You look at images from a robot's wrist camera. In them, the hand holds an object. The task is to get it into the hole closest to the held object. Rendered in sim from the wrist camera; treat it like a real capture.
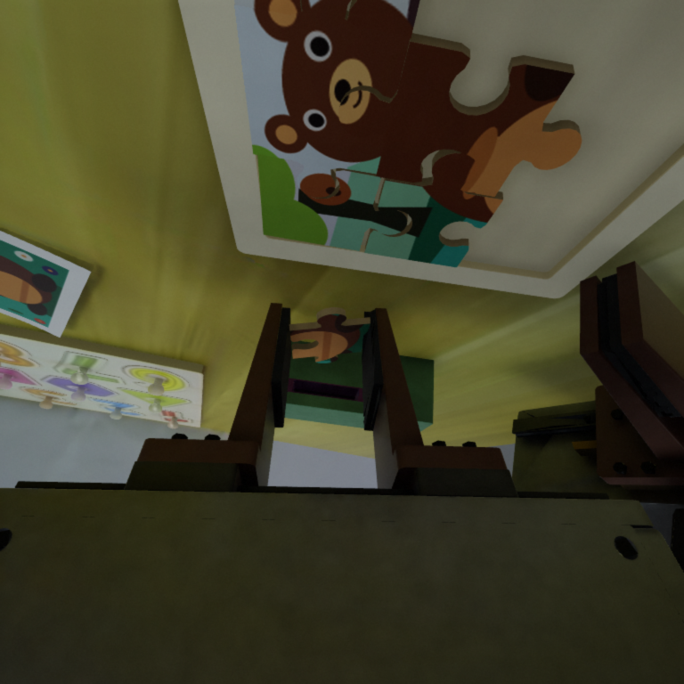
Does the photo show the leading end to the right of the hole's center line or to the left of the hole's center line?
Left
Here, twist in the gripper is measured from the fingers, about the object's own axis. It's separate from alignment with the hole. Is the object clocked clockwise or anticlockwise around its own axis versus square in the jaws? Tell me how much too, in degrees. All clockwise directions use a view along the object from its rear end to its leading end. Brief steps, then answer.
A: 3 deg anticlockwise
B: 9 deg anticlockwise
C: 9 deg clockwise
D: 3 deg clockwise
Across its leading end, its midline runs from [317, 361] to [333, 359]
Square in the fingers, that would run from [317, 360] to [334, 361]
So it's rolled about 9° anticlockwise
So: B
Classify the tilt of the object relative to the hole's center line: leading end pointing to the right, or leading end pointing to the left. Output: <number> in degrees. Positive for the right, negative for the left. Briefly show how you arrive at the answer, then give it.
Leading end at [325, 360]
50 mm back along its center line: [332, 310]
If it were straight, that would be at [335, 308]
The difference has a component of 2.7 px to the left
At about 3.02 px/mm, that's 2.7 / 3.02 = 0.9 mm
Its rear end leans asin(0.9 / 50) = 1° that way, so its leading end points to the right
So: 1
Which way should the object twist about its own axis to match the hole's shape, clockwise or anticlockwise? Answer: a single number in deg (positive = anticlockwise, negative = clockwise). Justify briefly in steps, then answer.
Across its leading end, its midline runs from [317, 361] to [333, 359]
Matched to the hole, that would run from [317, 359] to [333, 361]
So it's rolled about 14° anticlockwise
So: -14
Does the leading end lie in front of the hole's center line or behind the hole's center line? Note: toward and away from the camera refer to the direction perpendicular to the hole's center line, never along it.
Behind
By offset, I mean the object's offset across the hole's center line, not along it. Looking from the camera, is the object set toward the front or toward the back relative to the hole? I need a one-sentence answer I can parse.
It is set toward the back.
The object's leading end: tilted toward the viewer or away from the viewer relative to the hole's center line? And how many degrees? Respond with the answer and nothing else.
1 deg away
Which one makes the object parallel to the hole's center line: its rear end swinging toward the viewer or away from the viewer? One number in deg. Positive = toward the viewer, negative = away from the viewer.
-1
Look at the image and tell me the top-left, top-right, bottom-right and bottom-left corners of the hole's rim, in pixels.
[294, 379], [359, 388], [358, 400], [292, 391]
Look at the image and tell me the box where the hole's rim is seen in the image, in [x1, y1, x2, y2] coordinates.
[292, 379, 359, 400]
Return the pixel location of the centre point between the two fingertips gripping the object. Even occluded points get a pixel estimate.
[327, 333]
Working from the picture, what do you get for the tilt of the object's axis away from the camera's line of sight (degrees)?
19
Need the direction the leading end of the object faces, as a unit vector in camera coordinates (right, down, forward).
[-0.08, 0.38, 0.92]
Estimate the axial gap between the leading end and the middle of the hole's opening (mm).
20.7
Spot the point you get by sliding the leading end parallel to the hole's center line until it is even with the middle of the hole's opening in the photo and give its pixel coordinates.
[323, 375]
